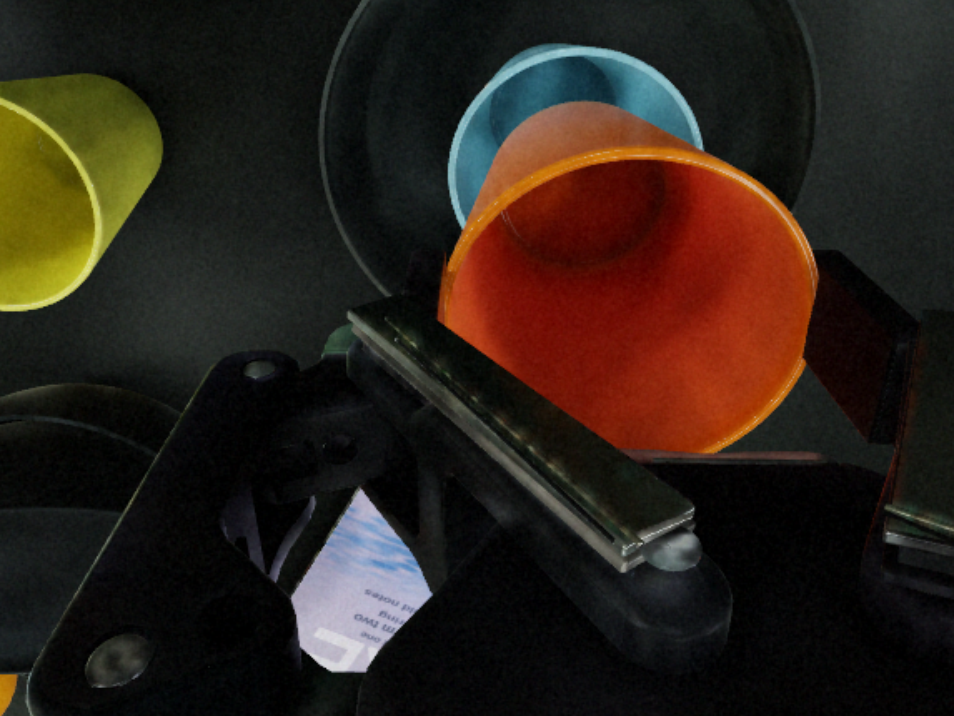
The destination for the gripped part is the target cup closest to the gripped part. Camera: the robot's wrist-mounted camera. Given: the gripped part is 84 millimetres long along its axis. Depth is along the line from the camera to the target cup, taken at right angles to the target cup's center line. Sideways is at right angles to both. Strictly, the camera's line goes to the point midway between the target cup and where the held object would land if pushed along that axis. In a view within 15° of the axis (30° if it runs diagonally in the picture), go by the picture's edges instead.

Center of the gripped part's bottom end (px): [578, 187]
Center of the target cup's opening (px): [575, 177]
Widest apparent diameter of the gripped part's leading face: 181 px
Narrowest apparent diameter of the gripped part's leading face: 165 px
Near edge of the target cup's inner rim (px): [535, 64]
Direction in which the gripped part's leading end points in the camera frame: [0.04, -0.41, 0.91]
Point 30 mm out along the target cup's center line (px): [587, 212]
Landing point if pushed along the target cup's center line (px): [577, 185]
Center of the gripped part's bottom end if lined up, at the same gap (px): [575, 178]
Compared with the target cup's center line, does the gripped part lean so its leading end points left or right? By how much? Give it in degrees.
0°
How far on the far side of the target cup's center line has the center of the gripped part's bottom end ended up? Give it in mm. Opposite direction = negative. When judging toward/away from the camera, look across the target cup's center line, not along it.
+3
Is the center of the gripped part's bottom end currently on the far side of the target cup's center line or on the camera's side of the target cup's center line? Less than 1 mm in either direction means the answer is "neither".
Far side
